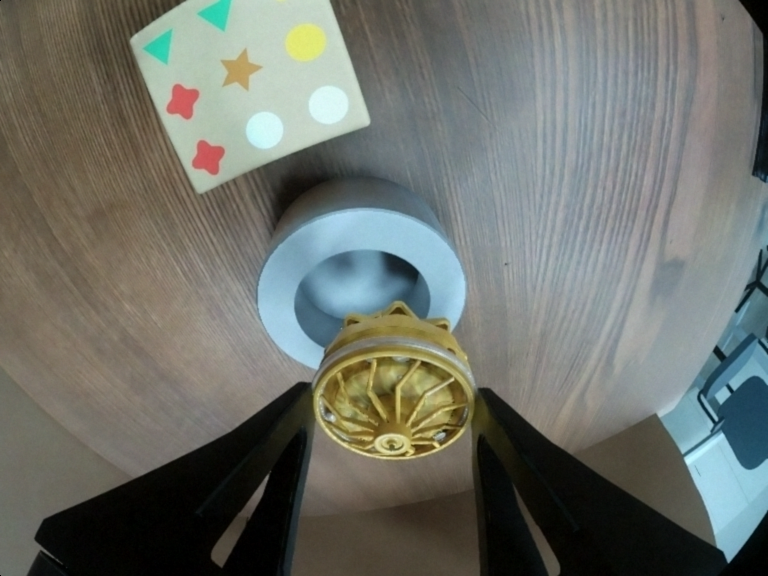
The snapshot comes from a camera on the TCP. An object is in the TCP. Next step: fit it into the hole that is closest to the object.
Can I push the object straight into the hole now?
No. Swing the object's rear end 8° right and 11° away from the camera, pivoting on its leading end. Move the object 9.0 mm left and 9.5 mm towards the camera. Then push it straight in.
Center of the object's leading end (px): (395, 362)
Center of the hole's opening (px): (362, 309)
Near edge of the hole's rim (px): (353, 250)
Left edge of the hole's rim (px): (295, 318)
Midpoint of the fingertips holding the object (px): (393, 403)
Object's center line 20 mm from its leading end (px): (393, 403)
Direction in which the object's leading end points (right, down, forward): [0.05, -0.44, 0.89]
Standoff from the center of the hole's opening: 19.9 mm
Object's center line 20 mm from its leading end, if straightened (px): (403, 409)
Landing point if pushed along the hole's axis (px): (388, 324)
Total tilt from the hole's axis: 14°
